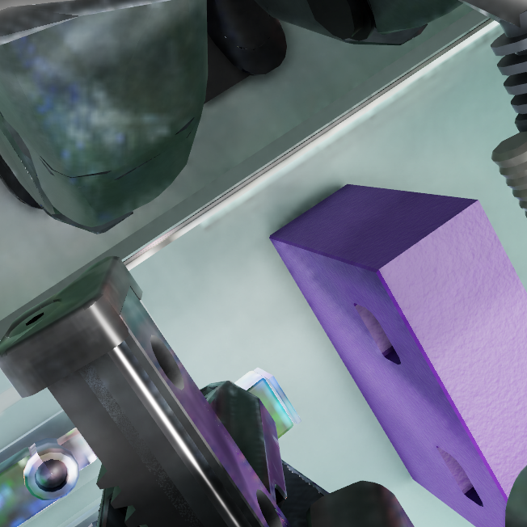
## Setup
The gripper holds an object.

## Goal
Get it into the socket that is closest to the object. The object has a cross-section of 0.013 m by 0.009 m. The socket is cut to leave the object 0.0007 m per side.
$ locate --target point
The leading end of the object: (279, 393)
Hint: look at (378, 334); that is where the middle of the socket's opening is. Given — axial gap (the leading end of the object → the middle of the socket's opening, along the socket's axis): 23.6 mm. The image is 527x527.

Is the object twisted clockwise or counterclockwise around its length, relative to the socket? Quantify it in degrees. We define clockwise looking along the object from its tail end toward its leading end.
2.6° clockwise
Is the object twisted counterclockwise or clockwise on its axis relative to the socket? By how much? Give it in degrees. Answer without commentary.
2.6° clockwise
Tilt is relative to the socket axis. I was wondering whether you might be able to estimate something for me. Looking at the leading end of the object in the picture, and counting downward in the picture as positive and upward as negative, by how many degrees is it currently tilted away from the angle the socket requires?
-2.8°
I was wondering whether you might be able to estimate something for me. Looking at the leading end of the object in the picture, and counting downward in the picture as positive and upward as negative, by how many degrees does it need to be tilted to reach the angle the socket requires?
+2.8°
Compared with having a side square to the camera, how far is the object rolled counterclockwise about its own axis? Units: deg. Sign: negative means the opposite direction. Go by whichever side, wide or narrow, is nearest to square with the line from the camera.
-25.5
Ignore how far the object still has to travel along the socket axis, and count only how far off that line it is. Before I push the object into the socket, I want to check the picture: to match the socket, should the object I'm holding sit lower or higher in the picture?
lower
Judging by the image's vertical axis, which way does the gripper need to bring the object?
Down
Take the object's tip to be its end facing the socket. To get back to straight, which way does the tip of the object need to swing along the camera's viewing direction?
Toward the camera
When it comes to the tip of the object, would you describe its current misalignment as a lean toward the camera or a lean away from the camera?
Away
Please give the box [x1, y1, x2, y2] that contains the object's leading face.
[256, 365, 303, 422]
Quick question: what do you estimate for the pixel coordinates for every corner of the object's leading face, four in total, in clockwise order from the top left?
(256, 365), (272, 373), (303, 422), (286, 412)
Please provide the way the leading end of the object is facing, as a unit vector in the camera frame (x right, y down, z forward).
[0.76, -0.56, 0.32]
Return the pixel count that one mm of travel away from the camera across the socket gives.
1.2
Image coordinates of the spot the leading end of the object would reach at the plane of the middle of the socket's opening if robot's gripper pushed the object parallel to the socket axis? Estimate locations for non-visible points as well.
(373, 326)
